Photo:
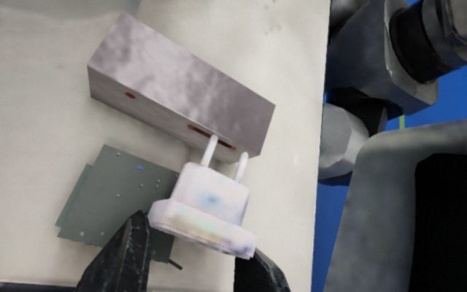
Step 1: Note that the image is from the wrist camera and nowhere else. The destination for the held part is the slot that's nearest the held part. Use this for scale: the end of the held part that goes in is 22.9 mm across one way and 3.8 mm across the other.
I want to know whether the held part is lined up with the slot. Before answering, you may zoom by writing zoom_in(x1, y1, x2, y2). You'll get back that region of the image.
zoom_in(140, 70, 330, 260)
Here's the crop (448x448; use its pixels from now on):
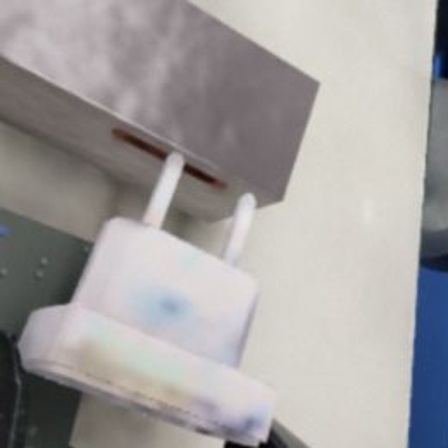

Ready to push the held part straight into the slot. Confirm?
Not yet. Tilt the held part's back end 3.5 degrees to the far side, pivoting on its leading end. Turn it 3.9 degrees counterclockwise, as seen from its back end. Move the held part 10.2 mm left and 6.4 mm to the far side. Then guide it straight in.

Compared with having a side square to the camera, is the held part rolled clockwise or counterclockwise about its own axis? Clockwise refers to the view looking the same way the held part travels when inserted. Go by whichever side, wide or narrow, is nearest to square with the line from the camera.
clockwise

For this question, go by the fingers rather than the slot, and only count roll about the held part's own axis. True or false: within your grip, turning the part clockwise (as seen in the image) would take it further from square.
True
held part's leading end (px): [214, 175]
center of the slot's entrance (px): [170, 160]
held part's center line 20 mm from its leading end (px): [184, 261]
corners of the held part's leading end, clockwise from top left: [166, 152], [173, 147], [261, 197], [251, 200]
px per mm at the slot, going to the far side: 1.6
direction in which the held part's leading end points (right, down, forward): [0.30, -0.86, 0.41]
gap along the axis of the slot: 2.0 mm
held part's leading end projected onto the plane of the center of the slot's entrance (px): [217, 167]
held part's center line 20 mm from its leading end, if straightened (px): [182, 262]
